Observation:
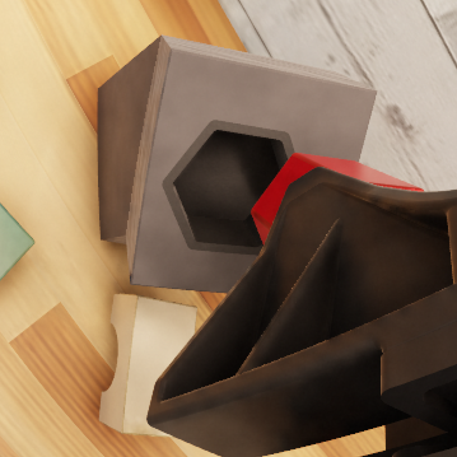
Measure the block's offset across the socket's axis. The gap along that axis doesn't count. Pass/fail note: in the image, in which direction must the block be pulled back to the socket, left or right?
Left
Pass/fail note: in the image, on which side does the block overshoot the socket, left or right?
Right
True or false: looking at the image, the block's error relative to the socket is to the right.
True
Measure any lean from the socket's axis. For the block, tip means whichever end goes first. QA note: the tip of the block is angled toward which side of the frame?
Left
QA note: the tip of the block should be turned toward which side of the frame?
Right
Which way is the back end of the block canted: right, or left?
It's canted right.
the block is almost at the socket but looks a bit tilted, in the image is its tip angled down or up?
its tip is angled down.
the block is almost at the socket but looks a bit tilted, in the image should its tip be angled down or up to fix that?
its tip should be angled up.
